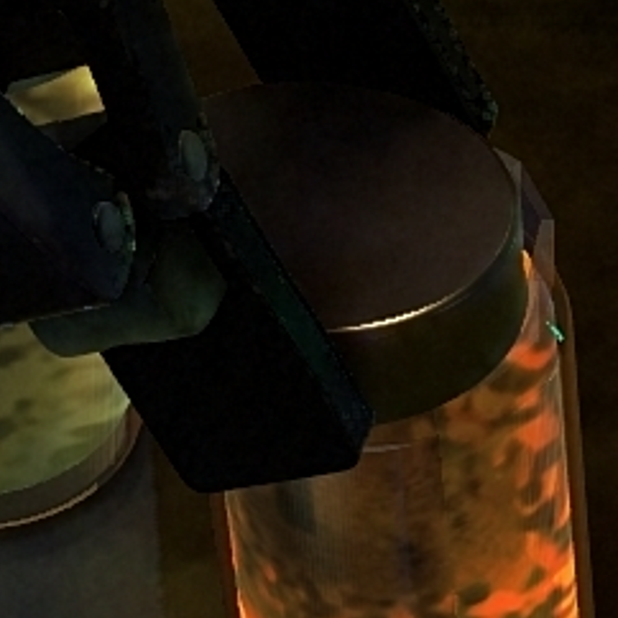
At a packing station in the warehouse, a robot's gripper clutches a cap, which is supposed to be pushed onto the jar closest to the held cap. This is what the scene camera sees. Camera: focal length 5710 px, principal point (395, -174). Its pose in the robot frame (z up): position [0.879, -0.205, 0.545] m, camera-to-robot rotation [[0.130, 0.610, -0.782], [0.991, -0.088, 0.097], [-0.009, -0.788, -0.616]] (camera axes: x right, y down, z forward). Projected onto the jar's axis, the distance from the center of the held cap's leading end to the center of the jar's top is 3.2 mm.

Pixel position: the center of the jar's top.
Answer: (372, 230)
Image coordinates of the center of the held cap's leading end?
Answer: (315, 294)
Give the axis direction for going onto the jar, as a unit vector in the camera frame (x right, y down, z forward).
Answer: [0.01, 0.79, 0.62]
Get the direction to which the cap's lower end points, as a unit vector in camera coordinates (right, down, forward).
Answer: [-0.01, 0.82, 0.57]
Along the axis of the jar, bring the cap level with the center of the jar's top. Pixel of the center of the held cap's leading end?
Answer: (316, 316)
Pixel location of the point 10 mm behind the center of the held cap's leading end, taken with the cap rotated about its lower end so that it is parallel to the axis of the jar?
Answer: (314, 225)
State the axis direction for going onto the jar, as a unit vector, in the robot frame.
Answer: [0.00, 0.00, -1.00]
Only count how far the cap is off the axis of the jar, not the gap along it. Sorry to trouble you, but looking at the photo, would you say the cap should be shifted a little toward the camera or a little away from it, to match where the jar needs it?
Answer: away
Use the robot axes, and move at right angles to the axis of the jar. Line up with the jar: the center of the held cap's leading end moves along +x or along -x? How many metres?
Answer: -x, 0.0129 m
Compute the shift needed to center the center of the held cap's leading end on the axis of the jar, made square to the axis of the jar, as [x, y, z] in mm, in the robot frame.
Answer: [-12.9, 7.8, 0.0]
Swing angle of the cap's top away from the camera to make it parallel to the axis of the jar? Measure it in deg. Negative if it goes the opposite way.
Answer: -3
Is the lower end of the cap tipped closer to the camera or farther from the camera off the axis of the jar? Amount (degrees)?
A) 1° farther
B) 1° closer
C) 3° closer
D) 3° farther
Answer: C
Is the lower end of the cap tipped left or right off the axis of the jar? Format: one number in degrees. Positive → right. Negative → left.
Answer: -1
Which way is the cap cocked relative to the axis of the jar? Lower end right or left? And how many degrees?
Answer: left, 1°
